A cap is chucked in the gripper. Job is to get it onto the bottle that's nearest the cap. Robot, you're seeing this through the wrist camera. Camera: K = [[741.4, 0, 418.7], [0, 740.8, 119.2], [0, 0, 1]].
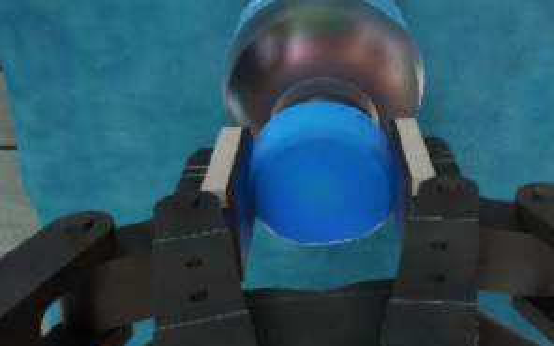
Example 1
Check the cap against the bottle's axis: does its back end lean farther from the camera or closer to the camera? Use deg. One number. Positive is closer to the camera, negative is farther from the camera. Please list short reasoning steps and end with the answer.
Leading end at (322, 162)
10 mm back along its center line: (322, 184)
If it were straight, that would be at (321, 180)
The difference has a component of 4.4 px farther from the camera
At about 3.82 px/mm, that's 4.4 / 3.82 = 1.2 mm
Its back end leans asin(1.2 / 10) = 7° that way, so its leading end points closer to the camera
Final answer: -7

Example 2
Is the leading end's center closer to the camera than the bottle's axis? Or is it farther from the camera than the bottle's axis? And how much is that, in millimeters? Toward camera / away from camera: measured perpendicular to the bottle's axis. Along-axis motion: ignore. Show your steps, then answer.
Leading end at (322, 162), bottle at (324, 146)
Gap along the axis ≈ 5.8 mm
Pushed straight on, it lands at (322, 153)
Its miss has a component of 6.9 px farther from the camera
Scale that way ≈ 3.6 px/mm
Offset = 6.9 / 3.6 = 1.9 mm
Final answer: farther, 1.9 mm

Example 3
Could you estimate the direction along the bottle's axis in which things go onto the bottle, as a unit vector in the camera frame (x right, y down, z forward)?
[-0.11, -0.37, 0.92]

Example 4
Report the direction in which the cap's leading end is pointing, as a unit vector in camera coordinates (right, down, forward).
[-0.11, -0.47, 0.88]
